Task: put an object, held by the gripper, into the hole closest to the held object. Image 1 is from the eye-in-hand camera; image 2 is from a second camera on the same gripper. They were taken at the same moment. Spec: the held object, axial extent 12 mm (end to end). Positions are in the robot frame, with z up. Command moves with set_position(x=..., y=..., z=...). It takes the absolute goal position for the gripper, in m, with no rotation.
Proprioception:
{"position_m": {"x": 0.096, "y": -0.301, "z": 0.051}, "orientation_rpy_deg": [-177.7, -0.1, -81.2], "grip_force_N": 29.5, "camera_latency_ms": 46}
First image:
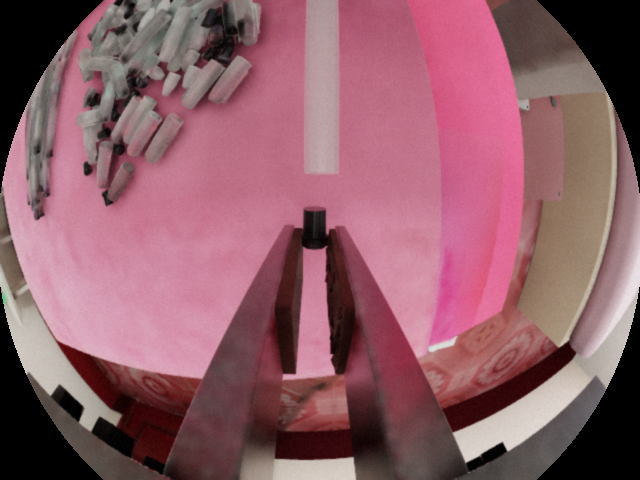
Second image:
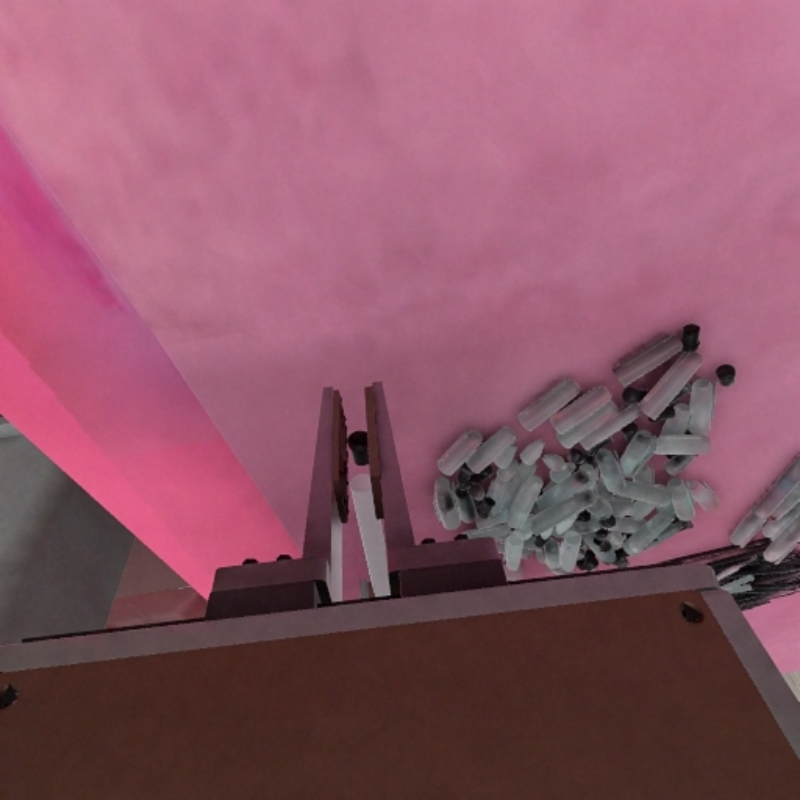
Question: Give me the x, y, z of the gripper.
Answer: {"x": 0.096, "y": -0.301, "z": 0.051}

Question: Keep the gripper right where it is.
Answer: set_position(x=0.096, y=-0.301, z=0.051)
